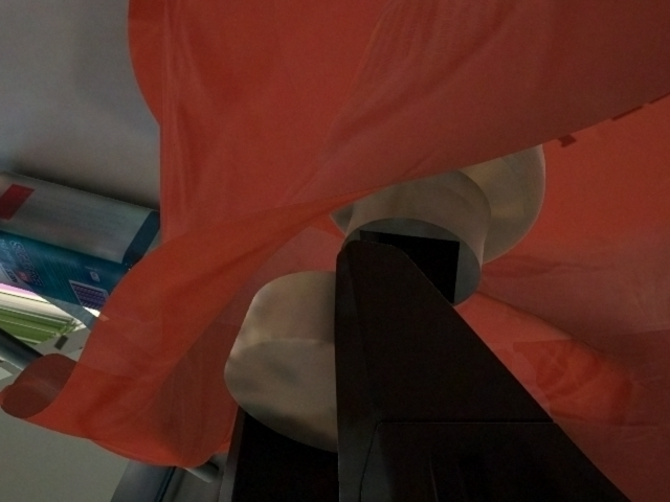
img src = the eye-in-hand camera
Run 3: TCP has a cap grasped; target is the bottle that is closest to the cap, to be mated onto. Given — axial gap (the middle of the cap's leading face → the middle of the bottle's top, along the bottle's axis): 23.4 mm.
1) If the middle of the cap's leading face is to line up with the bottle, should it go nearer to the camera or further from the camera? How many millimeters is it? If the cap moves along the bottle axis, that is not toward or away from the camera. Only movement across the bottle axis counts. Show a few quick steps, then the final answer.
Leading end at (347, 339), bottle at (408, 269)
Gap along the axis ≈ 23.4 mm
Pushed straight on, it lands at (372, 250)
Its miss has a component of 9.0 px nearer to the camera
Scale that way ≈ 2.95 px/mm
Offset = 9.0 / 2.95 = 3.1 mm
Answer: Further, 3.1 mm
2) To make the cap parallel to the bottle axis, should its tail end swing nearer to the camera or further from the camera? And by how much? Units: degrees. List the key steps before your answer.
If it were straight, the cap would be seen about 58° from end-on
It's seen about 57° from end-on
Its tail end leans 58 - 57 = 1° nearer to the camera, so its leading end points further from the camera
Answer: Further, 1°
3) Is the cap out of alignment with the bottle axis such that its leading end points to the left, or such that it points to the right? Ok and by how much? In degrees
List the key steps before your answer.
Leading end at (347, 339)
10 mm back along its center line: (335, 384)
If it were straight, that would be at (334, 385)
The difference has a component of 0.8 px to the right
At about 5.53 px/mm, that's 0.8 / 5.53 = 0.1 mm
Its tail end leans asin(0.1 / 10) = 1° that way, so its leading end points to the left
Answer: Left, 1°
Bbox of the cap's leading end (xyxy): [250, 270, 451, 393]
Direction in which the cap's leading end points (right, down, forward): [0.23, -0.72, 0.66]
